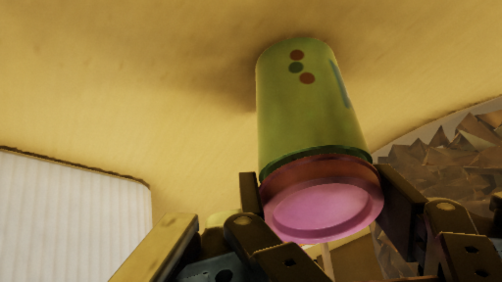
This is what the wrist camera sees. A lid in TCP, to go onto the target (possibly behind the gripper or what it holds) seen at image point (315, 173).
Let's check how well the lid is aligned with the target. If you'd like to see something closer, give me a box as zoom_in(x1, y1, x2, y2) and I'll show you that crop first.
zoom_in(190, 40, 410, 260)
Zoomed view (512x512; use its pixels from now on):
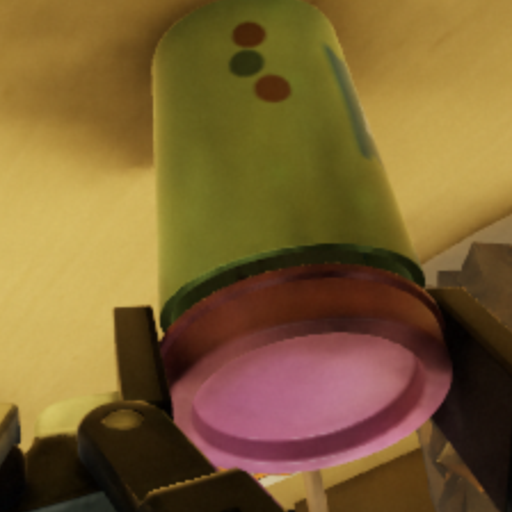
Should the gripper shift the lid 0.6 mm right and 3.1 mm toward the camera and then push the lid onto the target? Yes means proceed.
No. Tilt the lid's rear end 2° left and 12° away from the camera, pivoting on its leading end. Then make that move, and slide it straight on.
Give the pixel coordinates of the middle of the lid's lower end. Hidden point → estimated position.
[296, 356]
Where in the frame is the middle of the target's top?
[291, 308]
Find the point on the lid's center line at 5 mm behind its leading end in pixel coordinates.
[302, 381]
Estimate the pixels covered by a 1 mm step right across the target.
6.0
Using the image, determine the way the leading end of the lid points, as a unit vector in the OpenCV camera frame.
[-0.09, -0.74, 0.67]
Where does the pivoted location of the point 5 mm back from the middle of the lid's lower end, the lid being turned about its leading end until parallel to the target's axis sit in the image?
[301, 384]
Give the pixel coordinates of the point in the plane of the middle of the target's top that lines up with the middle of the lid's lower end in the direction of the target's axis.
[288, 316]
